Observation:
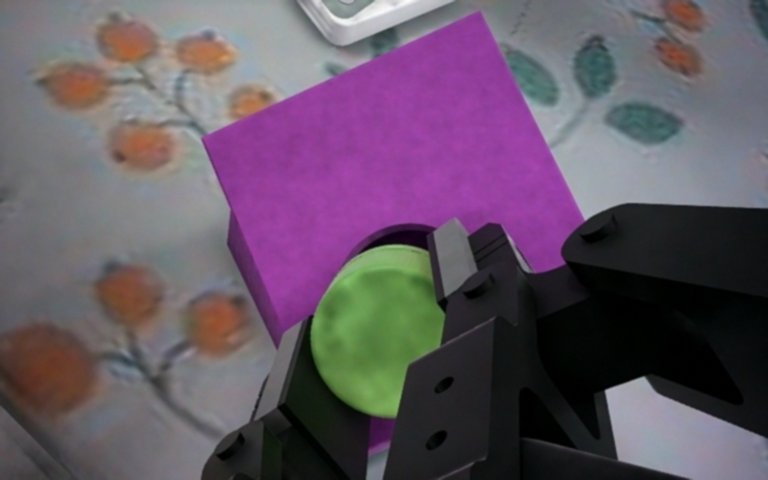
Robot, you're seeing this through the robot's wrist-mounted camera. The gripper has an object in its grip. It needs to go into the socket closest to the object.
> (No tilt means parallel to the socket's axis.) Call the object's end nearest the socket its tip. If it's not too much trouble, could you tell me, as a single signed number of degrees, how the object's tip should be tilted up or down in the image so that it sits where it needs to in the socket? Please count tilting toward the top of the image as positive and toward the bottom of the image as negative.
-19°

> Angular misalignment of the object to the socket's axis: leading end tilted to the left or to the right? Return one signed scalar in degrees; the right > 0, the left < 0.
2

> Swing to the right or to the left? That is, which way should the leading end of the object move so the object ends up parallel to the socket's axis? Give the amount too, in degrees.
left, 2°

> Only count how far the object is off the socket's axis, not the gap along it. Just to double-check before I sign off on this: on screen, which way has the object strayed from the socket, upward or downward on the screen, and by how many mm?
Downward, 5 mm

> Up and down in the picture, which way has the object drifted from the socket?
Down
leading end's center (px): (398, 317)
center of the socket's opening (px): (409, 299)
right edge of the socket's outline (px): (487, 298)
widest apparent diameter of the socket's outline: 154 px
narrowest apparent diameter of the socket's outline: 152 px
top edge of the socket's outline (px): (409, 223)
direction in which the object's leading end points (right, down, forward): [0.11, -0.19, 0.98]

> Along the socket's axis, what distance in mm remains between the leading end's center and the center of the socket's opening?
Unclear when looking along the axis: roughly 11 to 28 mm. A side view would settle it.
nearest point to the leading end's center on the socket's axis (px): (407, 295)
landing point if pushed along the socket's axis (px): (401, 319)
